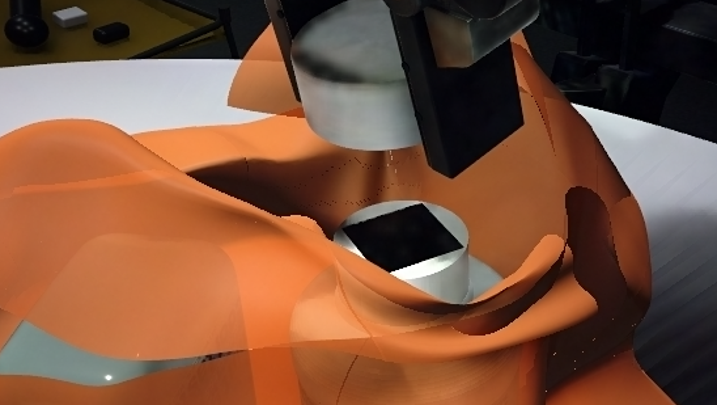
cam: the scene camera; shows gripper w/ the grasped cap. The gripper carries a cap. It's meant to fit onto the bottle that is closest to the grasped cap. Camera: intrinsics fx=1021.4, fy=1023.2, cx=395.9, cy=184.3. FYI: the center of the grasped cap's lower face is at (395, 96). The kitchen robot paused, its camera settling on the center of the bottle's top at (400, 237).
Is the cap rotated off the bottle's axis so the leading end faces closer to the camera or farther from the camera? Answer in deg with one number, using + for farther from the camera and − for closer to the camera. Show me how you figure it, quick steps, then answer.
Leading end at (395, 96)
10 mm back along its center line: (388, 55)
If it were straight, that would be at (393, 53)
The difference has a component of 1.4 px closer to the camera
At about 2.08 px/mm, that's 1.4 / 2.08 = 0.7 mm
Its upper end leans asin(0.7 / 10) = 4° that way, so its leading end points farther from the camera
So: +4
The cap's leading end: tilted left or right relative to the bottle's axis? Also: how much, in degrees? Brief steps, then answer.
Leading end at (395, 96)
10 mm back along its center line: (388, 55)
If it were straight, that would be at (393, 53)
The difference has a component of 5.1 px left
At about 4.84 px/mm, that's 5.1 / 4.84 = 1.1 mm
Its upper end leans asin(1.1 / 10) = 6° that way, so its leading end points right
So: right, 6°
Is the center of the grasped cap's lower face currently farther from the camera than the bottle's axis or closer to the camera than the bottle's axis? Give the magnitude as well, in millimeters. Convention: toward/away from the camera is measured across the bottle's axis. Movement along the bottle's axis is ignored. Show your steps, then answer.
Leading end at (395, 96), bottle at (400, 237)
Gap along the axis ≈ 33.8 mm
Pushed straight on, it lands at (402, 227)
Its miss has a component of 10.3 px farther from the camera
Scale that way ≈ 2.53 px/mm
Offset = 10.3 / 2.53 = 4.1 mm
So: farther, 4.1 mm
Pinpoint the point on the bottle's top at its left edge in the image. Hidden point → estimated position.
(332, 241)
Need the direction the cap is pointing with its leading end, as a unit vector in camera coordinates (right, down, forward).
[0.15, 0.79, 0.59]
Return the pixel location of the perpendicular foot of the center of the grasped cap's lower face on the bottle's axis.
(392, 105)
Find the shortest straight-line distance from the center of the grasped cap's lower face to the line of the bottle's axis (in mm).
4.1 mm
